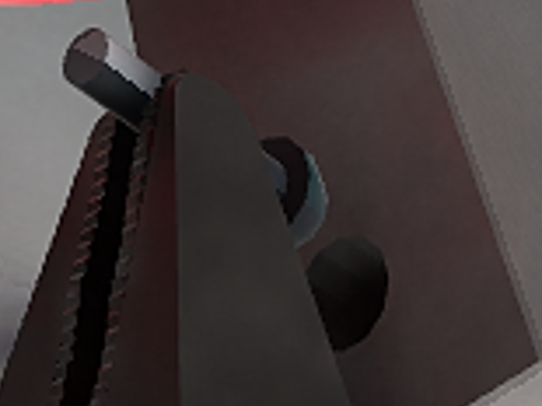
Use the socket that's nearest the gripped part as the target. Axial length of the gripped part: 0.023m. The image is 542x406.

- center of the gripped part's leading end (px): (300, 214)
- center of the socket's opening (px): (341, 293)
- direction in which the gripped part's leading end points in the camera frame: [0.68, 0.56, 0.48]
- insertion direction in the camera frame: [0.72, 0.50, 0.49]
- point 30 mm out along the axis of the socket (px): (23, 107)
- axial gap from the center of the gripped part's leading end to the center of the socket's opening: 6.8 mm
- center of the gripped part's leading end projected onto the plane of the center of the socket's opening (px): (365, 253)
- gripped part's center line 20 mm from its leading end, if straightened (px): (88, 85)
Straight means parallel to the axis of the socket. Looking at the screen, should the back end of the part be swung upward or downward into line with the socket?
downward
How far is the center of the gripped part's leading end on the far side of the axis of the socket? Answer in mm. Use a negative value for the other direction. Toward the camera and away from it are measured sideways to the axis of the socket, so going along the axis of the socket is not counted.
-0.2
